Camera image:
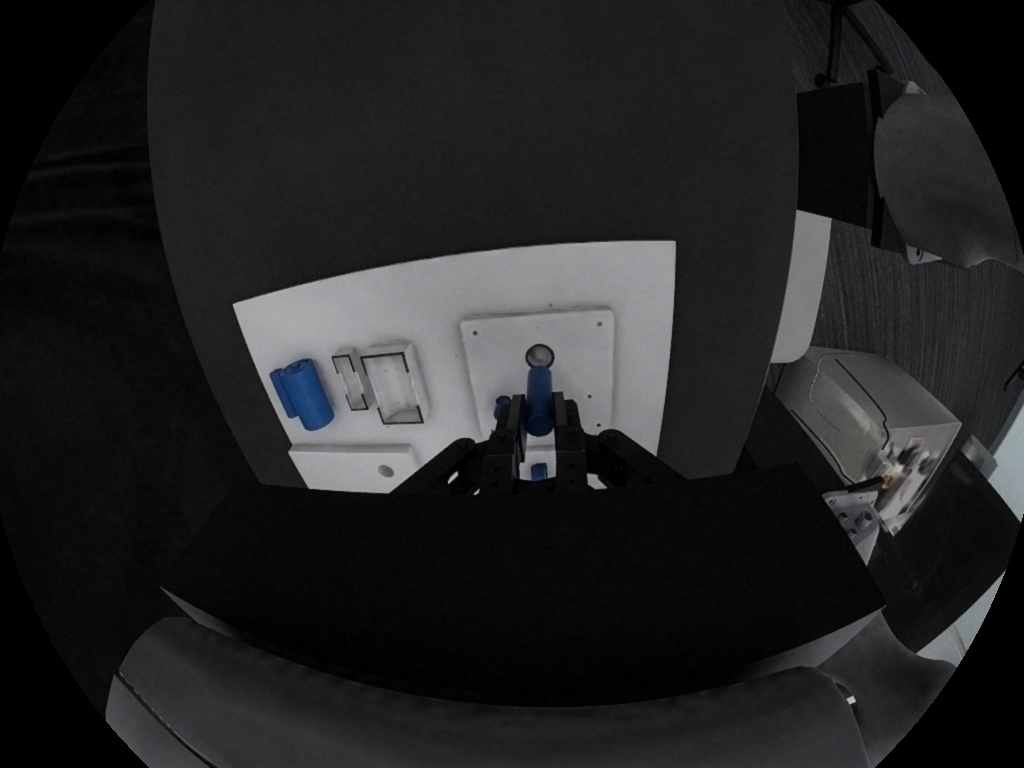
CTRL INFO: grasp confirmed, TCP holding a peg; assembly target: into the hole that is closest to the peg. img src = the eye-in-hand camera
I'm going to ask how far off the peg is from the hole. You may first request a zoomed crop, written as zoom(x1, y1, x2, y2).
zoom(470, 310, 600, 440)
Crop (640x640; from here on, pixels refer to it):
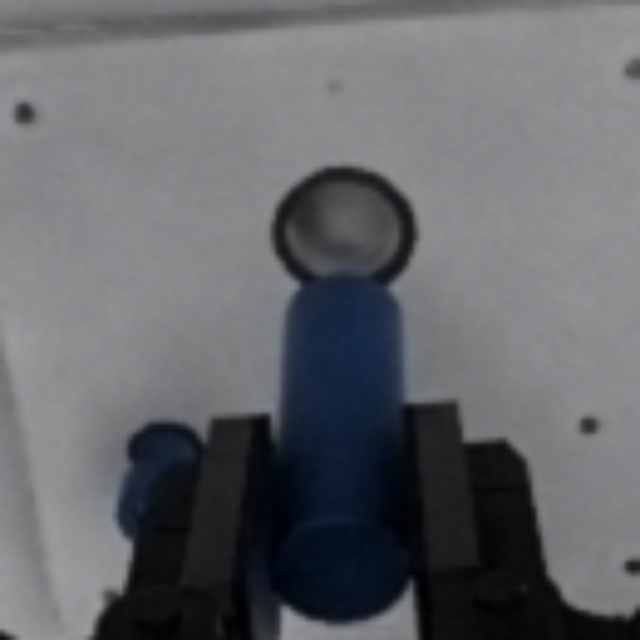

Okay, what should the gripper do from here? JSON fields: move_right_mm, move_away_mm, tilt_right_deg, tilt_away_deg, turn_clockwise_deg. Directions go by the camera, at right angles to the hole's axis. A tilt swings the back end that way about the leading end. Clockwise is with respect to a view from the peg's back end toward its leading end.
{"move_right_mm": 0.0, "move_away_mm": 5.2, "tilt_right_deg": 0, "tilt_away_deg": -4, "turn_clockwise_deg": 0}

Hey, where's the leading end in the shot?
(343, 321)

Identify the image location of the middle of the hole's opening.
(343, 233)

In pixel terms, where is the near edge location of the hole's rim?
(343, 181)

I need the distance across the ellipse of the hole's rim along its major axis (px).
113 px

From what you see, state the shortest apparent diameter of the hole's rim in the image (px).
100 px

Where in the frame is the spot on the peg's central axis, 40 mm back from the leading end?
(340, 517)

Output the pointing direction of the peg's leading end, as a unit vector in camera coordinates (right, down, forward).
[0.07, -0.58, 0.81]

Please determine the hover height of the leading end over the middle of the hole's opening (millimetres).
36.4 mm

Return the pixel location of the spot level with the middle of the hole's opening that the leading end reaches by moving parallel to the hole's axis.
(344, 202)

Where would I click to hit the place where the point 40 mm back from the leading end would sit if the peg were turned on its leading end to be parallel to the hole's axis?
(342, 496)
